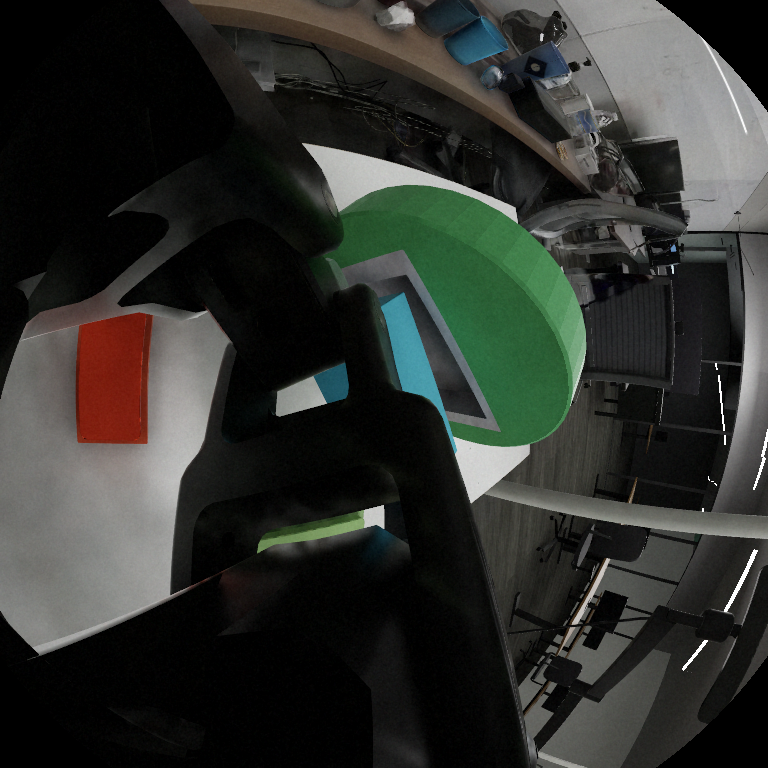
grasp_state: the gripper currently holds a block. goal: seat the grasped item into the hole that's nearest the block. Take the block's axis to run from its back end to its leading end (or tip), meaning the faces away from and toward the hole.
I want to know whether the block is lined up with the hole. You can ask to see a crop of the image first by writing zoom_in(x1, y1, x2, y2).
zoom_in(240, 220, 560, 540)
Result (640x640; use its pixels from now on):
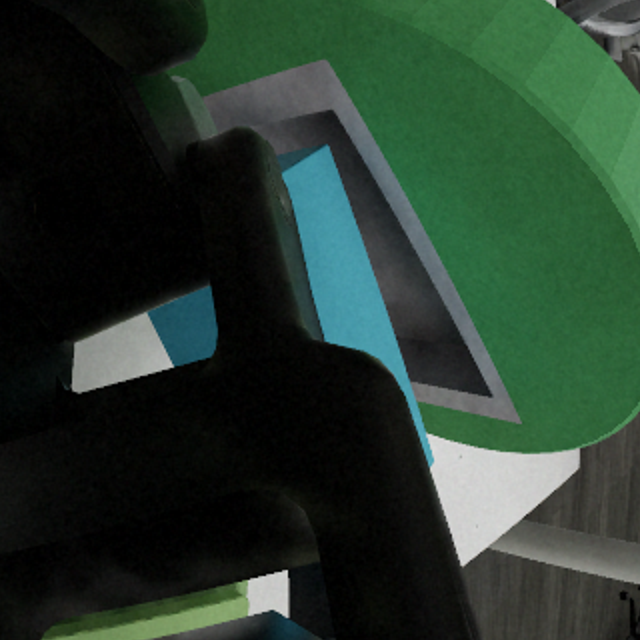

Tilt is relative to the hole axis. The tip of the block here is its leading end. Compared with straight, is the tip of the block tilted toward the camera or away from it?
The tip is tilted 18° away from the camera.

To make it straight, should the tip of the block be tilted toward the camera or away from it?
The tip should be tilted 18° toward the camera.

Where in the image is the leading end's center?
(316, 322)

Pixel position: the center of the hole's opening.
(352, 272)

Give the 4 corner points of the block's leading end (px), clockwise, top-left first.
(191, 176), (328, 142), (435, 461), (308, 445)

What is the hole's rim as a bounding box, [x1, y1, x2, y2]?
[196, 109, 494, 398]

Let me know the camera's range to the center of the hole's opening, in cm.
12.5 cm

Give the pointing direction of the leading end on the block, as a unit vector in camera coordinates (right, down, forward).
[0.55, -0.53, 0.64]

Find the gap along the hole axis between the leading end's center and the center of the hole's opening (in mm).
13

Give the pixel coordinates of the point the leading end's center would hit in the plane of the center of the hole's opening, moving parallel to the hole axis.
(353, 272)

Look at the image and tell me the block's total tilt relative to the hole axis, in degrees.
19
